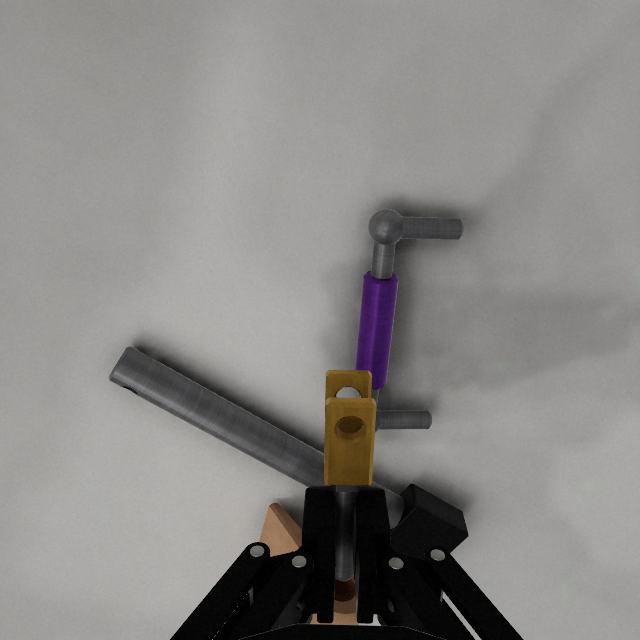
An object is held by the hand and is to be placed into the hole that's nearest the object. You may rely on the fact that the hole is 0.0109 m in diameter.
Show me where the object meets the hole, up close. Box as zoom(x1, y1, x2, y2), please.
zoom(210, 450, 400, 640)
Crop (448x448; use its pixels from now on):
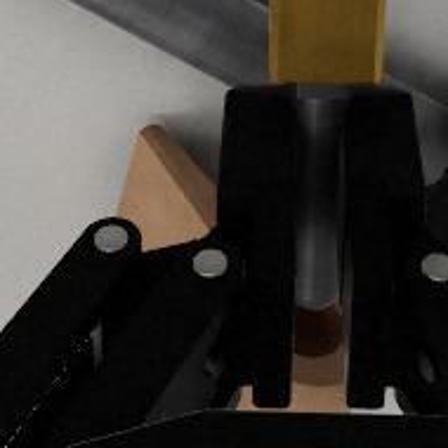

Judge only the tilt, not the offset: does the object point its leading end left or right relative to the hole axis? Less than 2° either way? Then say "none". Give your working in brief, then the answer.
Leading end at [312, 300]
30 mm back along its center line: [320, 100]
If it were straight, that would be at [380, 119]
The difference has a component of 63.3 px left
At about 8.9 px/mm, that's 63.3 / 8.9 = 7.1 mm
Its back end leans asin(7.1 / 30) = 14° that way, so its leading end points right
Final answer: right

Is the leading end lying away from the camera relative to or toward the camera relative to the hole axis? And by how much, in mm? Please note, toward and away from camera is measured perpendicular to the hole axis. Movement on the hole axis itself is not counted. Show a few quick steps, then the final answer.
Leading end at [312, 300], hole at [305, 321]
Gap along the axis ≈ 14.9 mm
Pushed straight in, it lands at [282, 381]
Its miss has a component of 63.4 px toward the camera
Scale that way ≈ 6.23 px/mm
Offset = 63.4 / 6.23 = 10.2 mm
Final answer: toward, 10.2 mm

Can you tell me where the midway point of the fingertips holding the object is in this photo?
[317, 110]

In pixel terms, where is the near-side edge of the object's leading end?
[306, 318]

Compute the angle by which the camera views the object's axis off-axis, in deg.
45°

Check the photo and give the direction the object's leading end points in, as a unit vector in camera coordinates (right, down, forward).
[-0.01, 0.92, 0.38]
